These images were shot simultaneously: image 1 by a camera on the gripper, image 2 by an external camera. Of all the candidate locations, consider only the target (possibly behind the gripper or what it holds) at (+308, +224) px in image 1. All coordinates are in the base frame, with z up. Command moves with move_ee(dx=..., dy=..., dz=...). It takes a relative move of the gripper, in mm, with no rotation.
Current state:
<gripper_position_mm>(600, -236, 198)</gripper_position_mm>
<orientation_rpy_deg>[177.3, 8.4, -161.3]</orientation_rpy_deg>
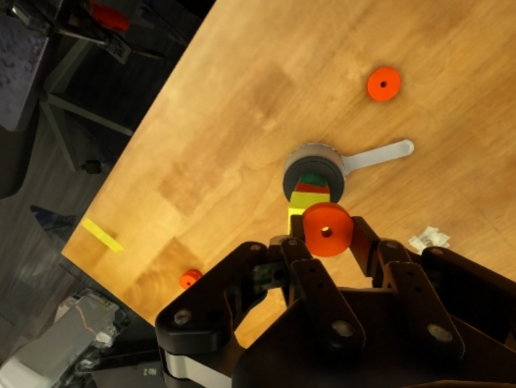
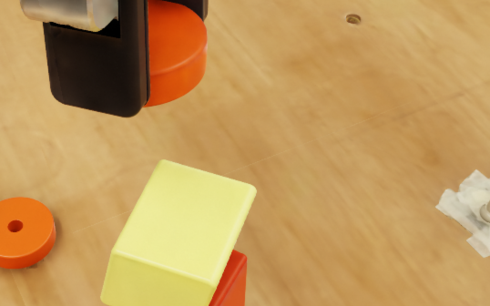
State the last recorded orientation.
[177.3, 8.4, -161.3]

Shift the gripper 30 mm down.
move_ee(dx=0, dy=0, dz=-30)

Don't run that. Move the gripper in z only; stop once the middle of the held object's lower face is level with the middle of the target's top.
move_ee(dx=0, dy=0, dz=-37)
